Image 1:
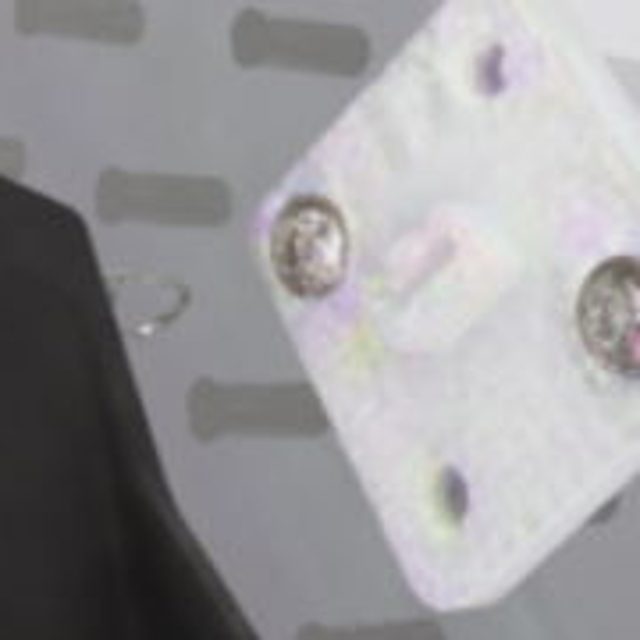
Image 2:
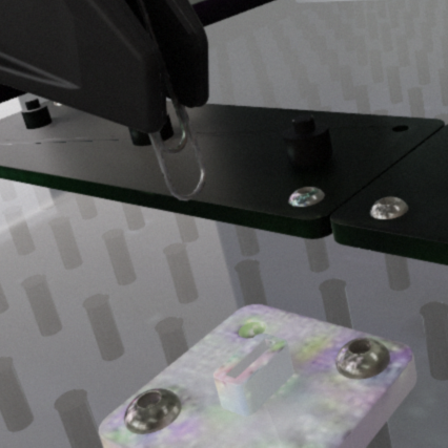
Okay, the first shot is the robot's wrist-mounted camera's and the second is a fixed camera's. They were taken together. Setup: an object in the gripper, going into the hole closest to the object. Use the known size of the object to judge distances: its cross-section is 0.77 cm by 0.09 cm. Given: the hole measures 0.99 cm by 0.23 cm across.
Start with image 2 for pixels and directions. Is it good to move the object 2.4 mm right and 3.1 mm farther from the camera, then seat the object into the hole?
No. That move goes the wrong way. Tilt the object's back end 5 degrees right, pivoting on its leading end. Shift the object 2.4 mm right and 3.1 mm closer to the camera. Then guide it straight in.
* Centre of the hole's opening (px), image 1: (415, 276)
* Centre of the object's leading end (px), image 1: (182, 309)
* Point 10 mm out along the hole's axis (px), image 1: (332, 271)
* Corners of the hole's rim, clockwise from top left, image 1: (444, 227), (457, 250), (386, 323), (374, 300)
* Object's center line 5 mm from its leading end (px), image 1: (136, 307)
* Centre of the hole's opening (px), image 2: (250, 357)
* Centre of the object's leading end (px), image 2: (194, 197)
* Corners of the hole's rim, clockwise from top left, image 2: (225, 373), (264, 338), (275, 341), (235, 377)
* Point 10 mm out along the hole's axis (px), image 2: (238, 305)
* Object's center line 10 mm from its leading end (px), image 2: (173, 138)
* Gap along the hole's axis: 28.5 mm
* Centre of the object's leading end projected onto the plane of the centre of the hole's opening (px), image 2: (234, 350)
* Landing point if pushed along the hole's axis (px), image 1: (435, 317)
